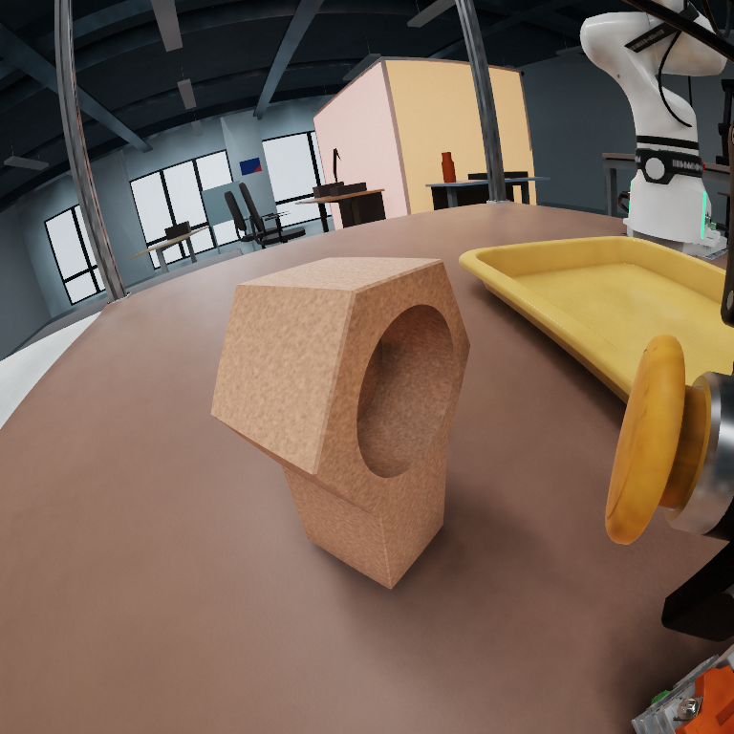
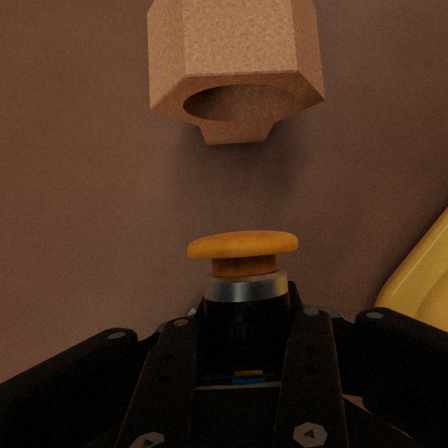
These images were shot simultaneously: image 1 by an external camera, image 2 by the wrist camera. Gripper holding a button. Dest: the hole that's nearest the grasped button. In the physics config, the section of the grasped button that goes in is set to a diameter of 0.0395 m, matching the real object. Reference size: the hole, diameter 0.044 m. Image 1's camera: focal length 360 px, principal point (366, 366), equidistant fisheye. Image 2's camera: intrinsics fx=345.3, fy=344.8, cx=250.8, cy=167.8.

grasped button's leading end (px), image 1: (621, 433)
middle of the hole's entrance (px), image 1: (414, 393)
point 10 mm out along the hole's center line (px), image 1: (450, 403)
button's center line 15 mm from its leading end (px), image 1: (690, 449)
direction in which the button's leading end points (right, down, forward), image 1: [-0.77, -0.17, 0.61]
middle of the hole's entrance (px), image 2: (239, 105)
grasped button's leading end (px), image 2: (242, 231)
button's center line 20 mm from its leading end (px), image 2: (246, 288)
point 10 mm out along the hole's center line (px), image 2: (241, 129)
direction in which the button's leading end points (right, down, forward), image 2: [-0.07, -0.98, 0.16]
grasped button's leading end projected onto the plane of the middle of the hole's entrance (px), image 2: (233, 101)
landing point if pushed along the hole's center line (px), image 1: (408, 380)
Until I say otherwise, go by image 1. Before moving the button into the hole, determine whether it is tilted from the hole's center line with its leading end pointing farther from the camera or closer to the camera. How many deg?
1° farther
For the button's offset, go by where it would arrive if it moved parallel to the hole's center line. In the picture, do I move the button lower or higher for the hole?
Move it lower in the picture.
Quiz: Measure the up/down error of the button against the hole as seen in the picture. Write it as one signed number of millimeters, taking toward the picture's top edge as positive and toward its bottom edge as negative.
+2.6 mm
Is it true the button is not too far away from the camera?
Yes
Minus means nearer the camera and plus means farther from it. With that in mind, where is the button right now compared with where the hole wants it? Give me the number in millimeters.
-4.7 mm
